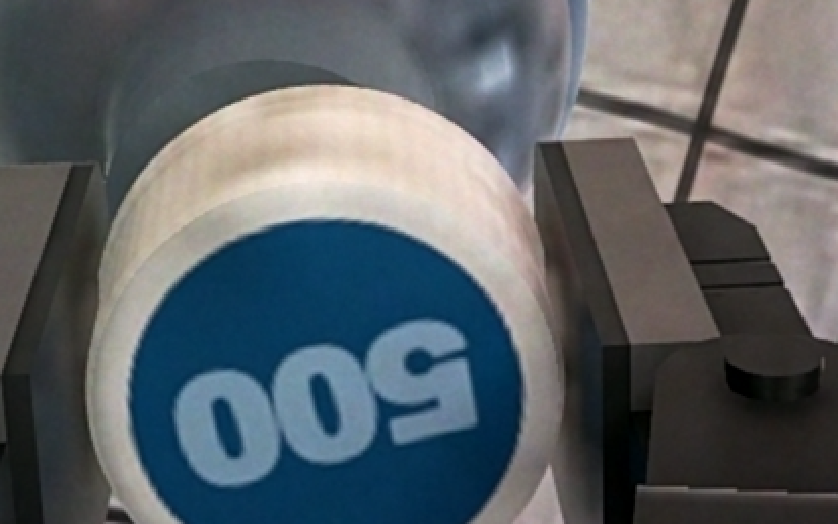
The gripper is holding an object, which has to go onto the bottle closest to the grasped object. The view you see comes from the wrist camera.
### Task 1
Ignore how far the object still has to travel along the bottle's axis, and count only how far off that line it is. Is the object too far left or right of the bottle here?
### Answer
right
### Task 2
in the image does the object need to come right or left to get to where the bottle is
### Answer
left
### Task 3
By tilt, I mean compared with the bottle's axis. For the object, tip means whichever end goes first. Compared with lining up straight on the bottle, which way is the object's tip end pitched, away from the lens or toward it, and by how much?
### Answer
Away from the lens, 2°
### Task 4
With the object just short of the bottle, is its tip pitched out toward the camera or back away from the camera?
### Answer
Back away from the camera
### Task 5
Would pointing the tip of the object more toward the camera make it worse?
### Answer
No
